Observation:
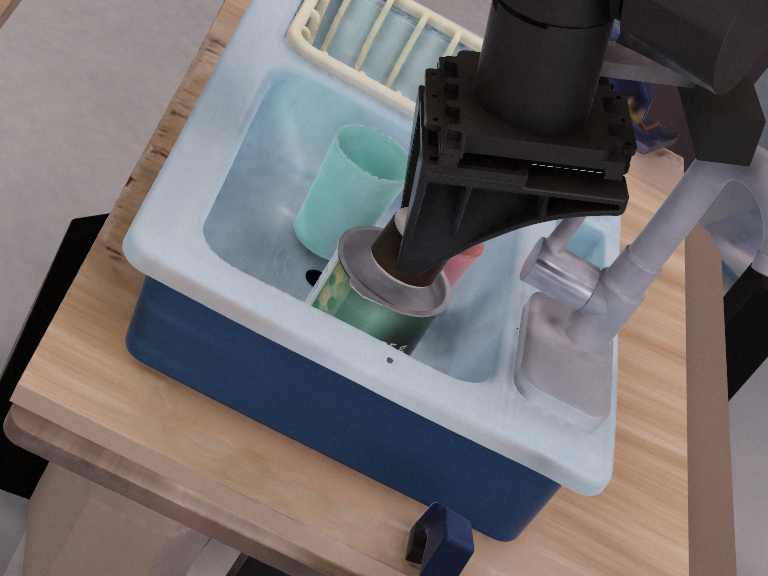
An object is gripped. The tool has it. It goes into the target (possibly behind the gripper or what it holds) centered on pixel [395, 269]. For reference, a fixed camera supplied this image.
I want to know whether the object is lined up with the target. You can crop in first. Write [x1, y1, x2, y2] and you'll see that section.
[280, 200, 460, 380]
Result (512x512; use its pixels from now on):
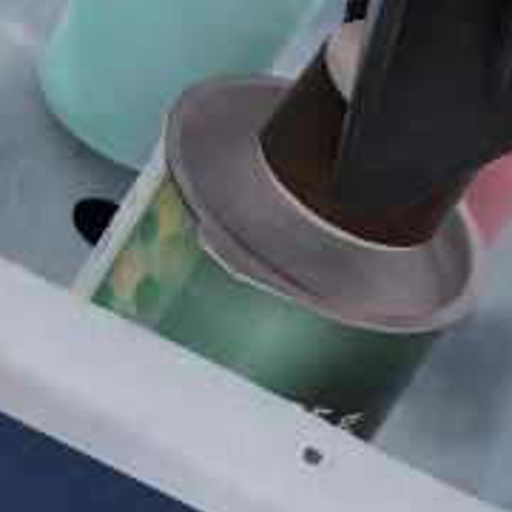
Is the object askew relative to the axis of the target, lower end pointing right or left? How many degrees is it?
Left, 3.3 degrees
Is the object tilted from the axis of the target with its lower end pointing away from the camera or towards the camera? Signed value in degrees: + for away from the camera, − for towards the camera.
-1.3
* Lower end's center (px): (337, 198)
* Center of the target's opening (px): (327, 198)
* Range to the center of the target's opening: 80.1 cm
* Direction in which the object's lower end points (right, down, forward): [-0.50, 0.68, 0.54]
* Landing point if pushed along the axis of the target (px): (335, 201)
